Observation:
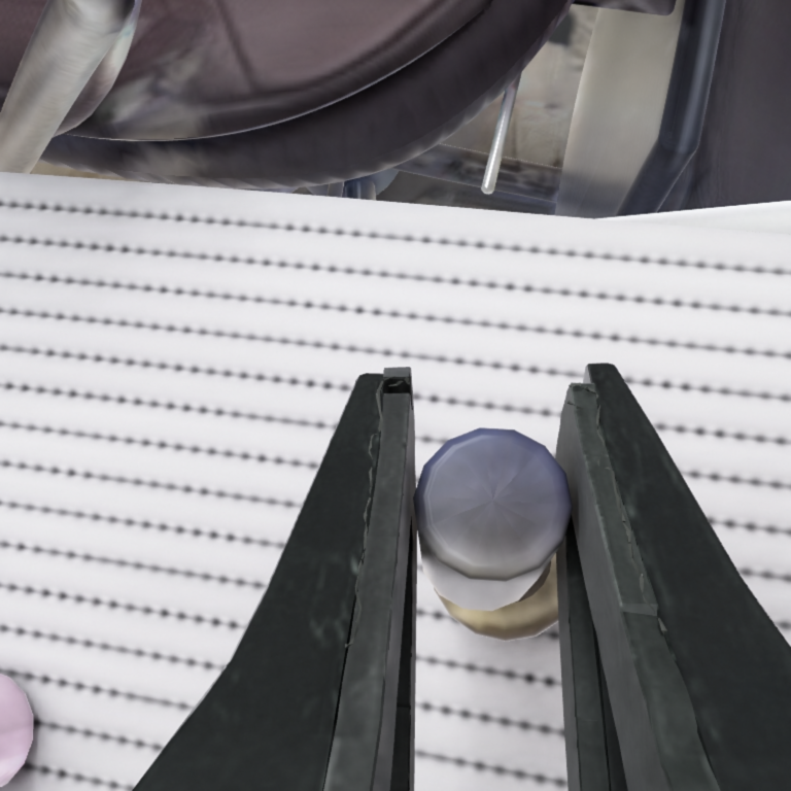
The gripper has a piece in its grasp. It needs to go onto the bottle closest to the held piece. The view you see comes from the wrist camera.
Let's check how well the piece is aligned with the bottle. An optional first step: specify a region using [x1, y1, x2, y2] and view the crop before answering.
[360, 450, 570, 660]
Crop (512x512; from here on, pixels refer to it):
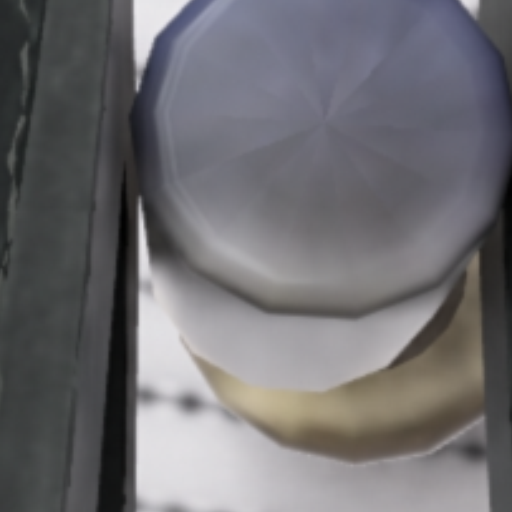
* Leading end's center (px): x=296, y=242
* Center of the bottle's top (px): x=355, y=258
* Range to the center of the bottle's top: 11.7 cm
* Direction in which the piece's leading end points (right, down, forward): [0.07, 0.28, 0.96]
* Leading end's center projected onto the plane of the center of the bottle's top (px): x=298, y=244
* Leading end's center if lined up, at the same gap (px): x=354, y=257
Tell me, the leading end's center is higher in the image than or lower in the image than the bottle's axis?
Higher
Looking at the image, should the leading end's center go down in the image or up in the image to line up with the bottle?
Down
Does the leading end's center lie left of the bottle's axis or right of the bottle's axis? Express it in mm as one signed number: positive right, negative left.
-3.0
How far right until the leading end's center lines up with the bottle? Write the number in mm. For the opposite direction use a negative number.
3.0
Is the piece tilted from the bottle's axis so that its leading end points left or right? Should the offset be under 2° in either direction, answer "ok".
Left
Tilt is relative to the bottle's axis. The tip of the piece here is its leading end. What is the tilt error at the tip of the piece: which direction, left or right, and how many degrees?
Left, 5°
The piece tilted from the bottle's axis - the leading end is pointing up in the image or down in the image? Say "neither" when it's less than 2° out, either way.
Down
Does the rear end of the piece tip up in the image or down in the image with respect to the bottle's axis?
Up
